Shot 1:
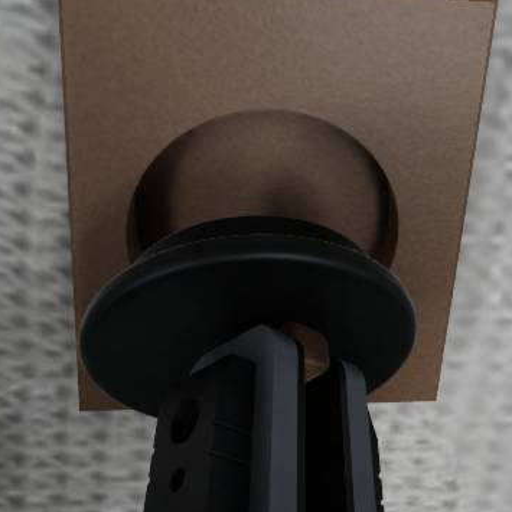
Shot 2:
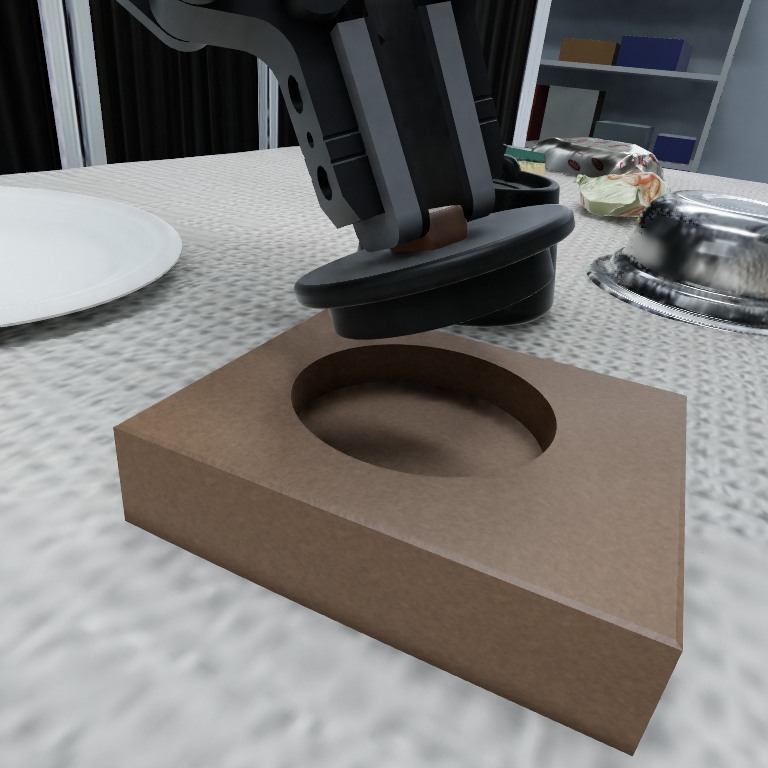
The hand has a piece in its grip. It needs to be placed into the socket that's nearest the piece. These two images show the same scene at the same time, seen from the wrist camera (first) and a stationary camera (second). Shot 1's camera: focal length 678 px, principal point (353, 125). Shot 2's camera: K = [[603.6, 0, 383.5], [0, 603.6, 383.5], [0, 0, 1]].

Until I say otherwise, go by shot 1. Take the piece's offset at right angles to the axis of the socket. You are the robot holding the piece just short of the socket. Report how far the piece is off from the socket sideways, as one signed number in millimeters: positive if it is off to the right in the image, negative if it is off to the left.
-3 mm

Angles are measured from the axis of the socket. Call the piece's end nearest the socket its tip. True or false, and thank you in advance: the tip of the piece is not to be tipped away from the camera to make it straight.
False
